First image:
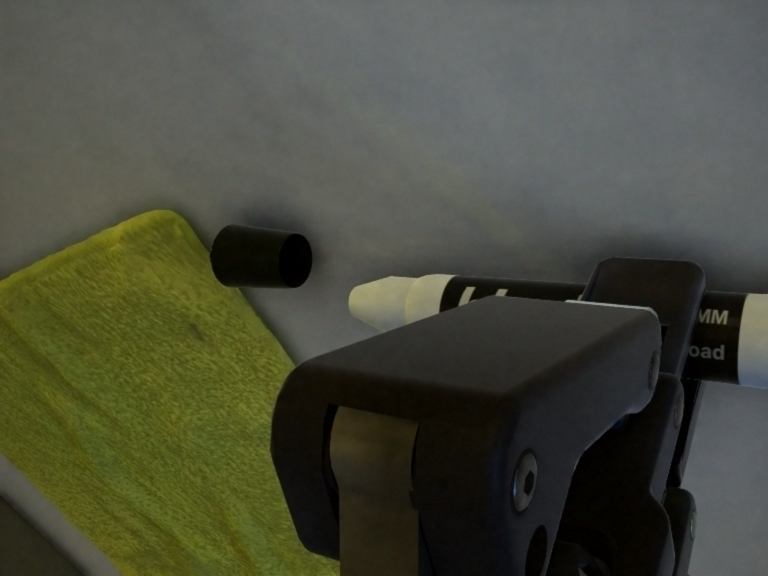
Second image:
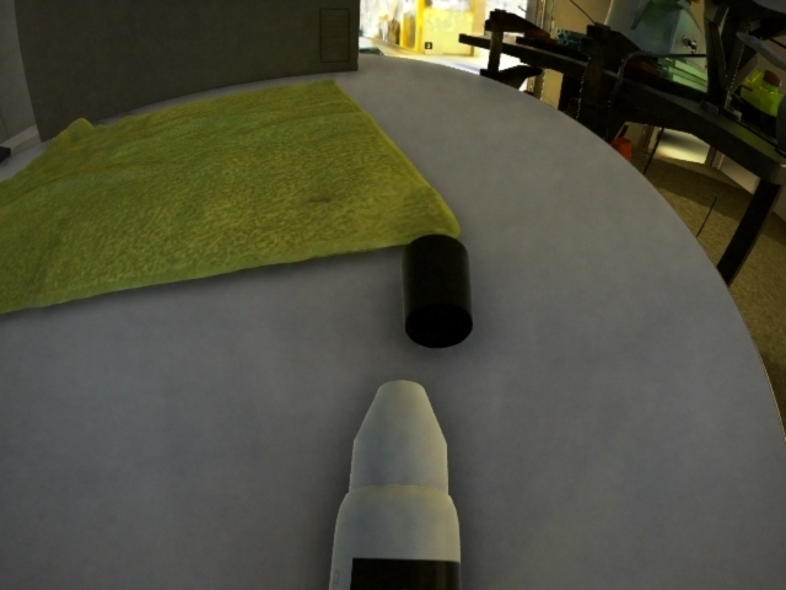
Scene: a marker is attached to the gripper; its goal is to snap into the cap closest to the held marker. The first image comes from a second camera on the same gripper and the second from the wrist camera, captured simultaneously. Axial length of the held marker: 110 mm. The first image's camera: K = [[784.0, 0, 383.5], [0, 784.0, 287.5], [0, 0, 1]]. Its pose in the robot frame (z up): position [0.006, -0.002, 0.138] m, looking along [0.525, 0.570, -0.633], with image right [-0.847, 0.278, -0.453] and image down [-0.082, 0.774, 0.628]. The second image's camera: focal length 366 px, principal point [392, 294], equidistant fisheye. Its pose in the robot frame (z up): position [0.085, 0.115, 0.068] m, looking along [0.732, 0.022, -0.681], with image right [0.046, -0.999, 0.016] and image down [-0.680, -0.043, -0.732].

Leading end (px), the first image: [357, 301]
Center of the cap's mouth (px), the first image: [295, 260]
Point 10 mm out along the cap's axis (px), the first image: [324, 263]
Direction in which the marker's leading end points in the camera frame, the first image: [-0.85, -0.07, 0.53]
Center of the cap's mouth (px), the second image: [438, 326]
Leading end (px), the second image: [401, 392]
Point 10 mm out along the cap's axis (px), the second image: [440, 363]
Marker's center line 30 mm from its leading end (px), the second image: [395, 574]
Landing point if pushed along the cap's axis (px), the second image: [404, 307]
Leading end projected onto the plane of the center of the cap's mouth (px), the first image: [294, 294]
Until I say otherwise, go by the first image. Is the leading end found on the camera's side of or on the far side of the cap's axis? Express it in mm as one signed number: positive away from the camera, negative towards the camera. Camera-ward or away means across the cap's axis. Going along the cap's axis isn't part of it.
+1.3
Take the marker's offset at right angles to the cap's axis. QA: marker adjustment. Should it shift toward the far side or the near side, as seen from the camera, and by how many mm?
Near side, 1.3 mm
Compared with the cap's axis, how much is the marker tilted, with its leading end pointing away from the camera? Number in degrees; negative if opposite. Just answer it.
0
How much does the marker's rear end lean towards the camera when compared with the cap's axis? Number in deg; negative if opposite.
0
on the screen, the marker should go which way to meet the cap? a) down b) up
b
